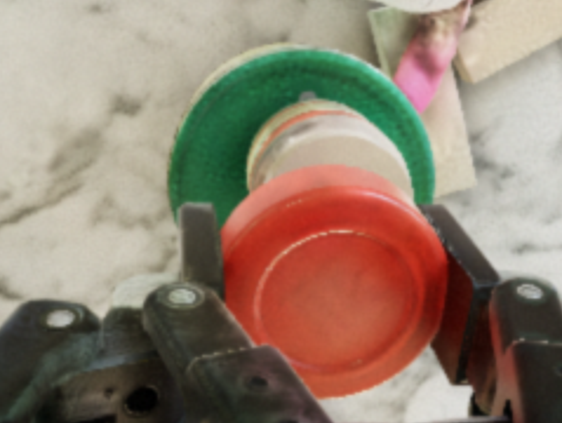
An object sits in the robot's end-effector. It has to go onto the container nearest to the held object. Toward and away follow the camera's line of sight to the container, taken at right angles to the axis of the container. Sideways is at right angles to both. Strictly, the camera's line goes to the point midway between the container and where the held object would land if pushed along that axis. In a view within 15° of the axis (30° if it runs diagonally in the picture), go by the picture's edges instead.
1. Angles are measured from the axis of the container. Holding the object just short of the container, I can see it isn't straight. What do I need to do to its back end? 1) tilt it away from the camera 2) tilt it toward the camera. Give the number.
2
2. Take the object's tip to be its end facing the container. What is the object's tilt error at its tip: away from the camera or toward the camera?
The tip is off by 9.0° toward the camera.
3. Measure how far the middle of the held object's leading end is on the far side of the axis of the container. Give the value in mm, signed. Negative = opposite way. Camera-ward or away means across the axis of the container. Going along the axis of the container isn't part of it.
-7.3
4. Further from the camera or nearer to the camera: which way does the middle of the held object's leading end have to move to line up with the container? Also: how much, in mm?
further, 7.3 mm
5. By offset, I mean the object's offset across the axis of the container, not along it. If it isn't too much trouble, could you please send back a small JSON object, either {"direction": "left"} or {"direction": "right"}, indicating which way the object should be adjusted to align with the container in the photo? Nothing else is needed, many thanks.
{"direction": "right"}
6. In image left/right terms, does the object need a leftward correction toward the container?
No
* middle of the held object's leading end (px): (323, 270)
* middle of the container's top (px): (340, 210)
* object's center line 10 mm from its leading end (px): (332, 294)
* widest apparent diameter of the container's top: 153 px
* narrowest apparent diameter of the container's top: 145 px
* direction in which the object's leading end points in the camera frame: [-0.01, -0.45, 0.89]
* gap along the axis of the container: 53.9 mm
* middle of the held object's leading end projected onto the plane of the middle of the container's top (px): (295, 203)
